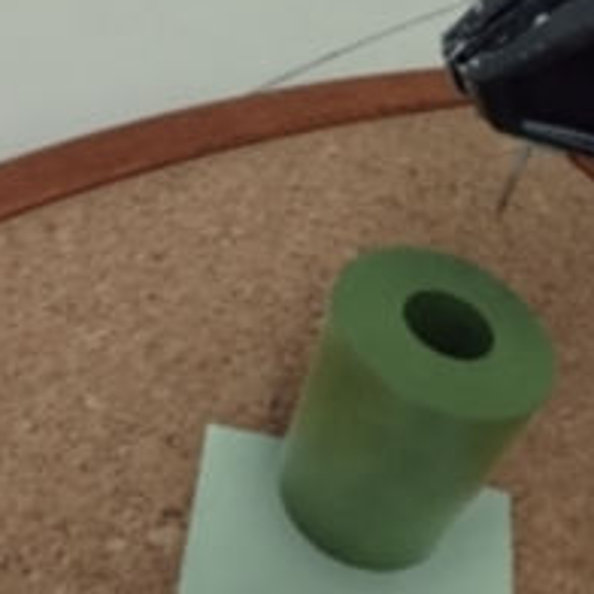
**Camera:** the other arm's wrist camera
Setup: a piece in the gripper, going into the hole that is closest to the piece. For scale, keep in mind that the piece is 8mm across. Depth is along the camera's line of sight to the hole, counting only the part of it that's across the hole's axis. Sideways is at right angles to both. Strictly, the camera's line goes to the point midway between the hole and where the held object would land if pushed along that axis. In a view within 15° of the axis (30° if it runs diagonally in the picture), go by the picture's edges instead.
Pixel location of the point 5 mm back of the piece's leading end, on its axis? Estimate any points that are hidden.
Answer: (511, 184)
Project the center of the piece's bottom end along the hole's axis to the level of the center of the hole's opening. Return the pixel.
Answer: (450, 320)
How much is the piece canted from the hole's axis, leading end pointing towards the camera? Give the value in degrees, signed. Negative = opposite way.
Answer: +6
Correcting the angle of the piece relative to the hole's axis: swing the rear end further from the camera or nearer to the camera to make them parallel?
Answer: Nearer
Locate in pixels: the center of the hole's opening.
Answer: (449, 324)
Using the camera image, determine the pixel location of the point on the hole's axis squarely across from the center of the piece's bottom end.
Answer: (495, 225)
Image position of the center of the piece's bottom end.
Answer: (495, 221)
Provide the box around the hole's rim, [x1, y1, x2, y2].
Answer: [402, 290, 494, 360]
